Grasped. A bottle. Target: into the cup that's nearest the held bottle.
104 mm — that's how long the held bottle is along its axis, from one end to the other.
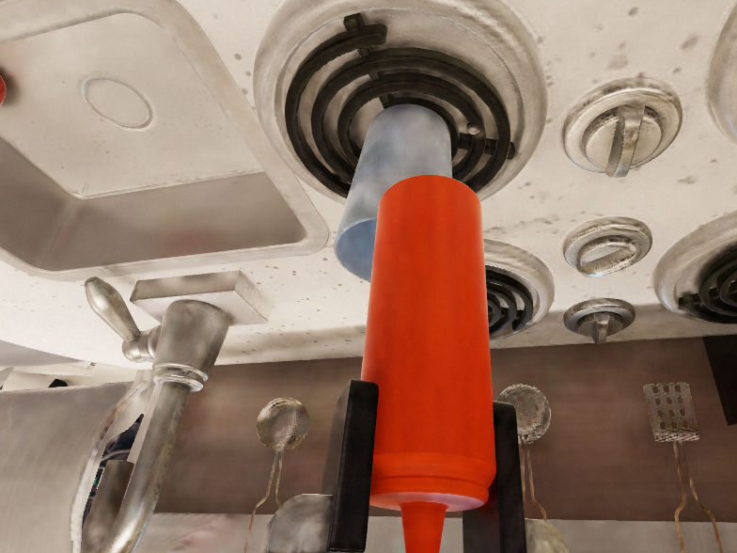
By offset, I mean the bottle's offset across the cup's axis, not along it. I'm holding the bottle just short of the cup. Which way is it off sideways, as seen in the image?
Right.
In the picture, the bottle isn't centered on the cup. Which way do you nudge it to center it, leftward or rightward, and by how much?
Leftward, 10.8 mm
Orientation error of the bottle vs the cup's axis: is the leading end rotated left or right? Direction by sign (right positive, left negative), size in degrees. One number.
-1
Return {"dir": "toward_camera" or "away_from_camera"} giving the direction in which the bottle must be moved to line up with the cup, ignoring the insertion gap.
{"dir": "away_from_camera"}
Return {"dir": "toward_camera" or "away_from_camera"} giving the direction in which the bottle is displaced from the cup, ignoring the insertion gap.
{"dir": "toward_camera"}
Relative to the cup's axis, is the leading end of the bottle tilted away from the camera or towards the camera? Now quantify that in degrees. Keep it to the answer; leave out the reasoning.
Away, 1°
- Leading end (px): [429, 209]
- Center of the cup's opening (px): [396, 255]
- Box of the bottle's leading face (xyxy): [378, 172, 481, 240]
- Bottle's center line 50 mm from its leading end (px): [426, 351]
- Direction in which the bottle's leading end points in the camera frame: [0.03, -0.84, 0.54]
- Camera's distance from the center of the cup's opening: 19.2 cm
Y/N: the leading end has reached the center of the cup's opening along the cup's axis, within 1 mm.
No
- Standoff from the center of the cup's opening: 5.0 mm
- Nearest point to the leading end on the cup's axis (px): [395, 266]
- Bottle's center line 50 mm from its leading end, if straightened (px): [423, 351]
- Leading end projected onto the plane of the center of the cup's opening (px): [430, 197]
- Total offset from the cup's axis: 36.3 mm
